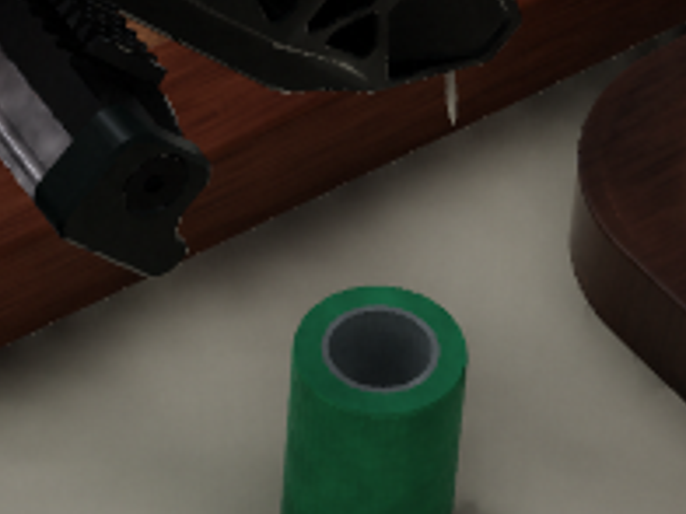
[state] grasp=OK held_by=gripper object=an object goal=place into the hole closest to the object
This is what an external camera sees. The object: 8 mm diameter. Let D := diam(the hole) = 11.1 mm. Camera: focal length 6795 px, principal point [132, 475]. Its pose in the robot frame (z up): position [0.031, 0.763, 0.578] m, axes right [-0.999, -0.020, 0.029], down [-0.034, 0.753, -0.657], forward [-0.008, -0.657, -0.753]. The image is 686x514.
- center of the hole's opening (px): [380, 348]
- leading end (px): [453, 124]
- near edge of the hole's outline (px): [376, 387]
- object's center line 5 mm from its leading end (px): [451, 89]
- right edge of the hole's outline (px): [432, 353]
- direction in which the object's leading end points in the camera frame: [0.08, 0.67, 0.73]
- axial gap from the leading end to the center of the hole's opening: 0.0292 m
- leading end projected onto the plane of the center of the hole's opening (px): [435, 314]
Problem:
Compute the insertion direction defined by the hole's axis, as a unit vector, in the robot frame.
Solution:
[0.00, 0.00, -1.00]
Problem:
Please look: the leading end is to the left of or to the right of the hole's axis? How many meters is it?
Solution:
right, 0.0055 m
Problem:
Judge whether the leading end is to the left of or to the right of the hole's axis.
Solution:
right
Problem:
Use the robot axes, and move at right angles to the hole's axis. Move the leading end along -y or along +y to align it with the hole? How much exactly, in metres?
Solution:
+y, 0.0052 m
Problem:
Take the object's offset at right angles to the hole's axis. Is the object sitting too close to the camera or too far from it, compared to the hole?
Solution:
Too far
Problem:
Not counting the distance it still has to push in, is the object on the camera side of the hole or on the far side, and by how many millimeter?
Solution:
On the far side, 5.6 mm.
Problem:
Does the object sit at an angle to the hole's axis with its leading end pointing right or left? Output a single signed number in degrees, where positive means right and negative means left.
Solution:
+6
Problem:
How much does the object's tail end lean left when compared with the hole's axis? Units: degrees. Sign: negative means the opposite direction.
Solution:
+6
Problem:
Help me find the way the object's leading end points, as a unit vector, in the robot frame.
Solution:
[-0.11, 0.02, -0.99]
